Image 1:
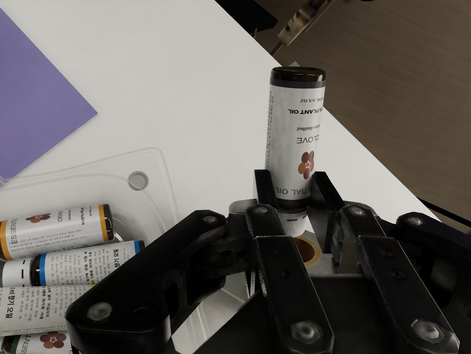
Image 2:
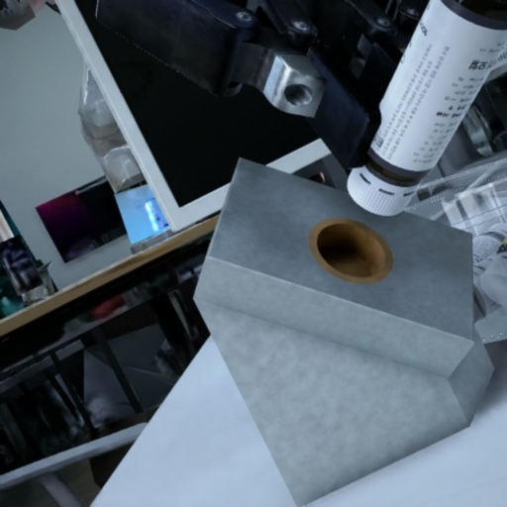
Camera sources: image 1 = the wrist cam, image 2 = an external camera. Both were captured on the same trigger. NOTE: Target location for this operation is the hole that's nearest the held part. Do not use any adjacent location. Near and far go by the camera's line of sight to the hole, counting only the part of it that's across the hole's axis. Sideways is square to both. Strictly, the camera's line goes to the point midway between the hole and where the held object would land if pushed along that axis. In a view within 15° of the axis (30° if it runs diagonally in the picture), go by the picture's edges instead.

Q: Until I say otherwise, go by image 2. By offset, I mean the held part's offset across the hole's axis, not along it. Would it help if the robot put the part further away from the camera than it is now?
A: No
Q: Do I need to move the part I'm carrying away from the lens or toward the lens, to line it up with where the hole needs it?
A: I need to move it toward the lens.
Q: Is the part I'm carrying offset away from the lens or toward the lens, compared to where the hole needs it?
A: It's offset away from the lens.
